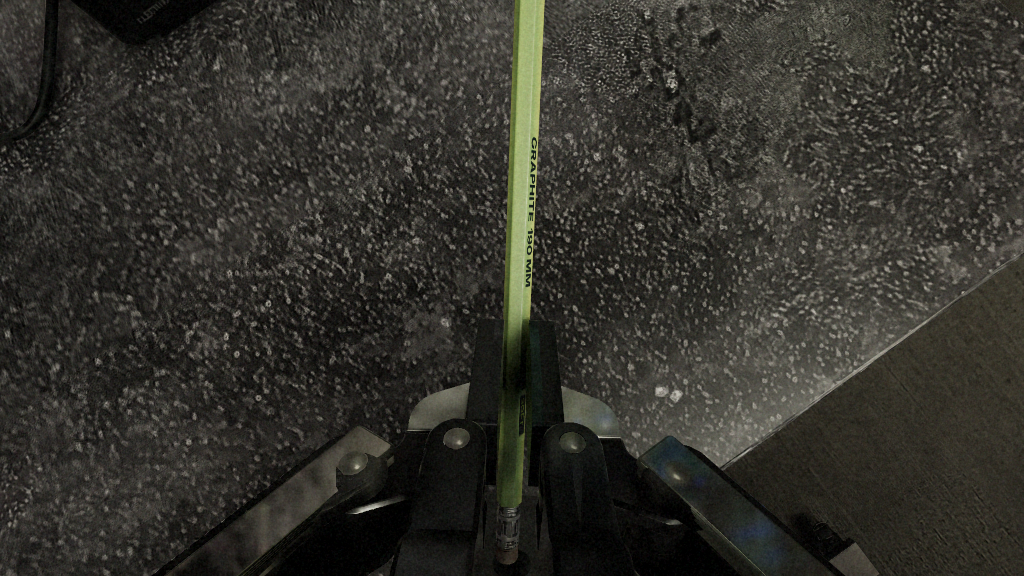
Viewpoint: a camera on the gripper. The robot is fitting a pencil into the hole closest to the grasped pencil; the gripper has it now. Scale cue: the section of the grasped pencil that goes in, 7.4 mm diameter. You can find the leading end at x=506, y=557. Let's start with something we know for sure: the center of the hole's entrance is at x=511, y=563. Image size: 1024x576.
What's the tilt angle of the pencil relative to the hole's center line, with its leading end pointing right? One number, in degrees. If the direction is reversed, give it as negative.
1
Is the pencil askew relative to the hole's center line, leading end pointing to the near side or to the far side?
Near side
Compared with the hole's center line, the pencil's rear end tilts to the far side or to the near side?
Far side
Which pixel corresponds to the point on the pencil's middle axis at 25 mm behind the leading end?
x=509, y=484
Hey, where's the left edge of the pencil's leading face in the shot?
x=495, y=556
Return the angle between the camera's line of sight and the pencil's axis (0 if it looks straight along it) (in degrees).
51°
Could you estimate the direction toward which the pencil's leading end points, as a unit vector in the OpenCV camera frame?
[-0.04, 0.98, 0.17]
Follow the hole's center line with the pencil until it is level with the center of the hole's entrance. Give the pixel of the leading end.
x=506, y=562
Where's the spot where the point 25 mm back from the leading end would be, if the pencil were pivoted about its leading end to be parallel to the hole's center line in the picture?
x=510, y=488
